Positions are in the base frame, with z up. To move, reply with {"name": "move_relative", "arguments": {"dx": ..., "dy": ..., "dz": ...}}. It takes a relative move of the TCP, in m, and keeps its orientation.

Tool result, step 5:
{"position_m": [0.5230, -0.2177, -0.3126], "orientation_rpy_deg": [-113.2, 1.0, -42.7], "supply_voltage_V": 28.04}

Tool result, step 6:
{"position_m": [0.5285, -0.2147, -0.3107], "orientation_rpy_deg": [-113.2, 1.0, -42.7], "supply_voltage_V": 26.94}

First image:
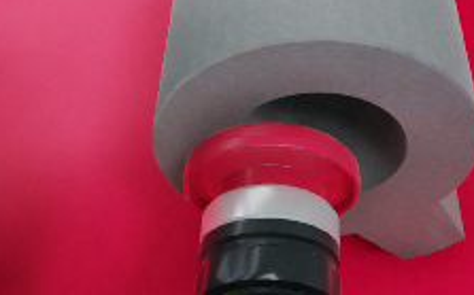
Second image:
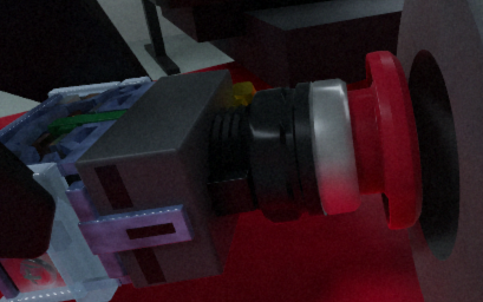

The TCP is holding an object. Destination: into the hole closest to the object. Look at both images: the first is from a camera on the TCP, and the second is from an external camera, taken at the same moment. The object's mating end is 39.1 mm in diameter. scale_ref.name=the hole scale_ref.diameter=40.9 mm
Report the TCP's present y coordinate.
-0.2147
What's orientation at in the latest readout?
[-113.2, 1.0, -42.7]
